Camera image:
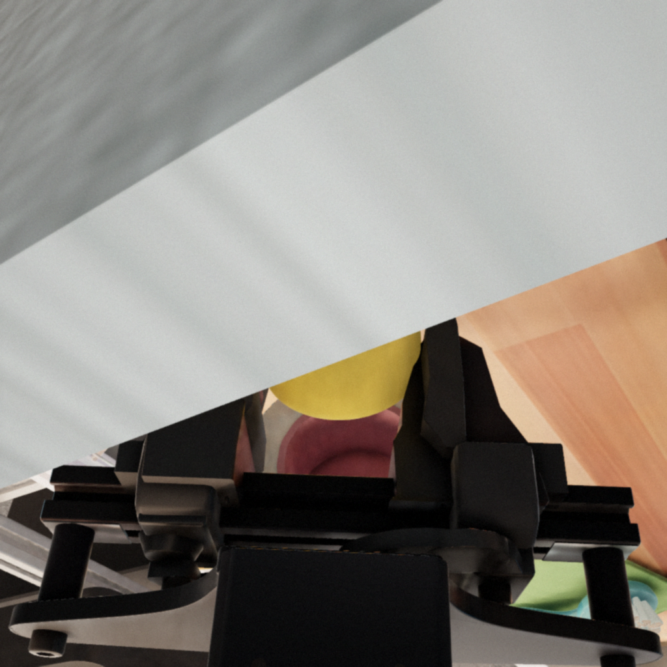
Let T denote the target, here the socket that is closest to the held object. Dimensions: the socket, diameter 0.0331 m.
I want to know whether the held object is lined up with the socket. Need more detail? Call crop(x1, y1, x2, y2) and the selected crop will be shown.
crop(80, 260, 480, 660)
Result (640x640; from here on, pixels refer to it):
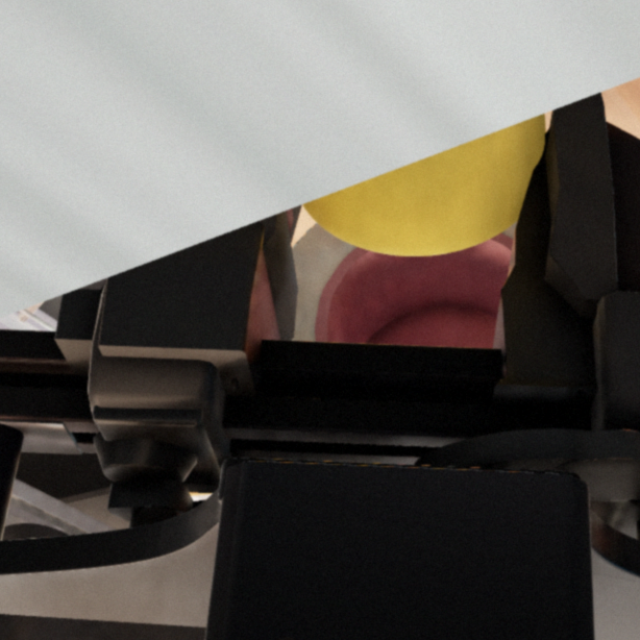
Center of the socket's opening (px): [437, 319]
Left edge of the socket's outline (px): [326, 330]
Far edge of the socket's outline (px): [427, 228]
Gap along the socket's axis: 41.8 mm
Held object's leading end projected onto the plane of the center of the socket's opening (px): [437, 342]
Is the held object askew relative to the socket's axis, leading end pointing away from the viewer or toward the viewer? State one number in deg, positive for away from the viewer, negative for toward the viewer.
-10
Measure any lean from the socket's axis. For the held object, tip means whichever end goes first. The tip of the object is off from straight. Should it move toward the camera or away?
away
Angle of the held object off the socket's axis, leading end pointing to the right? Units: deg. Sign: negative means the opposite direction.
-1
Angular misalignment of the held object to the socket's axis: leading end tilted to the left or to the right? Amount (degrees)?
1 degree left
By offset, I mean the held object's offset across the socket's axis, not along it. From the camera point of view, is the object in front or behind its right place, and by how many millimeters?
In front, 3.8 mm
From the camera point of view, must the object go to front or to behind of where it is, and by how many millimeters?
To behind, 3.8 mm
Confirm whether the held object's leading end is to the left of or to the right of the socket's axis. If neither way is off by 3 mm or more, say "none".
none
